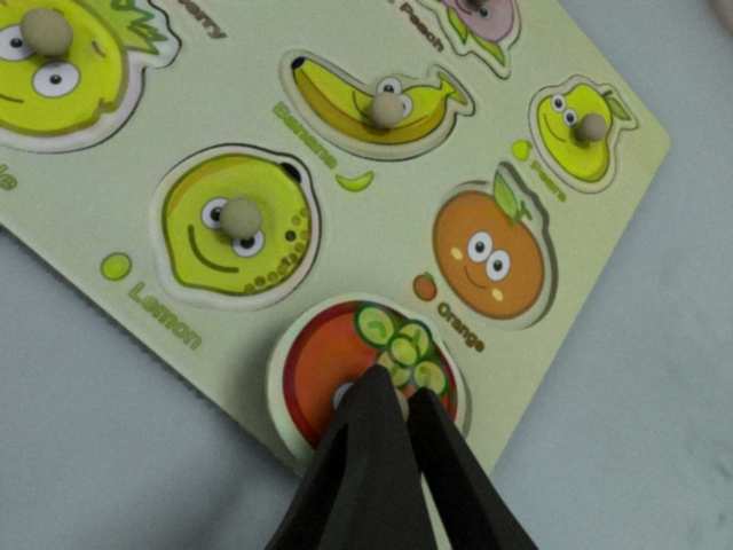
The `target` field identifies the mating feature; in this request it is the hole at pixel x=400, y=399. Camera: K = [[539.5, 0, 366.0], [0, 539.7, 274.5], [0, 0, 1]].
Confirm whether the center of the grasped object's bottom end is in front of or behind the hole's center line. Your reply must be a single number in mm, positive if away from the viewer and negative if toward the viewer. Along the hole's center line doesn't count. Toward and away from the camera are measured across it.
-25
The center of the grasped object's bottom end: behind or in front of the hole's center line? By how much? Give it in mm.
In front, 25 mm
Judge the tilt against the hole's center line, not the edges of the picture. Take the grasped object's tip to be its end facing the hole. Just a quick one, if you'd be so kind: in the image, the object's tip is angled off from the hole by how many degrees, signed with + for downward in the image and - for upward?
-7°
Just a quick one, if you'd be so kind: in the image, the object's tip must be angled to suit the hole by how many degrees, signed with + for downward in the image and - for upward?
+7°
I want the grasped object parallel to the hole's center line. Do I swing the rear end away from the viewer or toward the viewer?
Away
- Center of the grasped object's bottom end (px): x=368, y=391
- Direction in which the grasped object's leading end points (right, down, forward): [-0.36, 0.08, 0.93]
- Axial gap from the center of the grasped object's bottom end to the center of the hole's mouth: 29 mm
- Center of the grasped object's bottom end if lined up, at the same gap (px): x=450, y=399
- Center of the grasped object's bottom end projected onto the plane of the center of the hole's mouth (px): x=327, y=392
